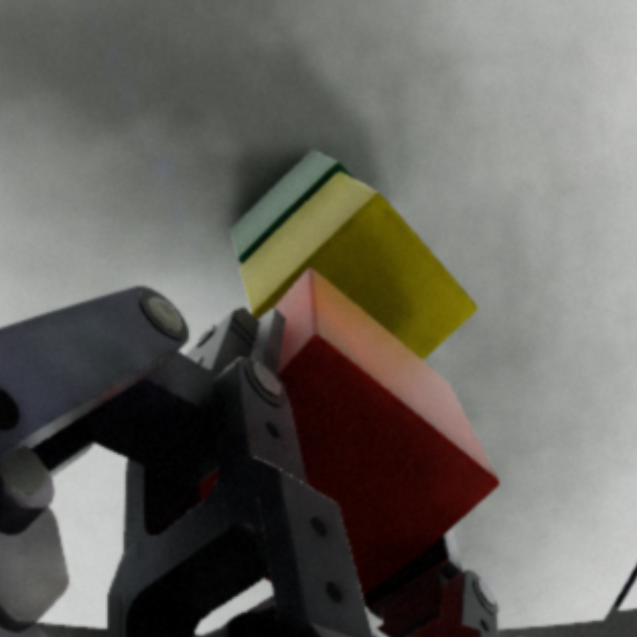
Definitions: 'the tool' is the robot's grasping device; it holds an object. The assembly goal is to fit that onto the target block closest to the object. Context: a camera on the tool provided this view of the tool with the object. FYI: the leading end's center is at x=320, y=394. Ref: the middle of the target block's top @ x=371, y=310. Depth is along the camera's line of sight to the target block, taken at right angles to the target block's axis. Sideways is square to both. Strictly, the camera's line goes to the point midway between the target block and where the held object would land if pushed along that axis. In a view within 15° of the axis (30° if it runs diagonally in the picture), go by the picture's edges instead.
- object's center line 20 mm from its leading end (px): x=323, y=430
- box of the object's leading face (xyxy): [190, 265, 450, 502]
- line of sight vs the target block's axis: 25°
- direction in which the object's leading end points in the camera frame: [-0.04, -0.44, 0.90]
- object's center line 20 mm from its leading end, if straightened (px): x=336, y=432
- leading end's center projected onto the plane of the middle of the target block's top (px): x=306, y=362
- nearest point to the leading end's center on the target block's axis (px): x=392, y=337

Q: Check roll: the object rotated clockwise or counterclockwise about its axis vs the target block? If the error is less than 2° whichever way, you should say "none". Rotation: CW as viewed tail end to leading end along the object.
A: counterclockwise

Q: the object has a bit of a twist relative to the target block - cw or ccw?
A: ccw

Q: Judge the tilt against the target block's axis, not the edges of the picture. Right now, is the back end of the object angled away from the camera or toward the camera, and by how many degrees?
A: Toward the camera, 6 degrees

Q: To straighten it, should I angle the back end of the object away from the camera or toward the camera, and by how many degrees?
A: Away from the camera, 6 degrees

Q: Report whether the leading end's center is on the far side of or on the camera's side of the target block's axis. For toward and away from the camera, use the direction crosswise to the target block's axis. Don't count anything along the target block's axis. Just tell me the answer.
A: far side

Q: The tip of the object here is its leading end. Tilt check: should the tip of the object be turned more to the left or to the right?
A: left

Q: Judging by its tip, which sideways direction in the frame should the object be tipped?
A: Left

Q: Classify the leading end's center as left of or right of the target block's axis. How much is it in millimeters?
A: 23.8 mm left

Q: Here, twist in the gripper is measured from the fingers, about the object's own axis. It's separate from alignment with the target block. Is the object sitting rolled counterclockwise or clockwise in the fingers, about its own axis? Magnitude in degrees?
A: 7° counterclockwise
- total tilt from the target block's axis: 9°
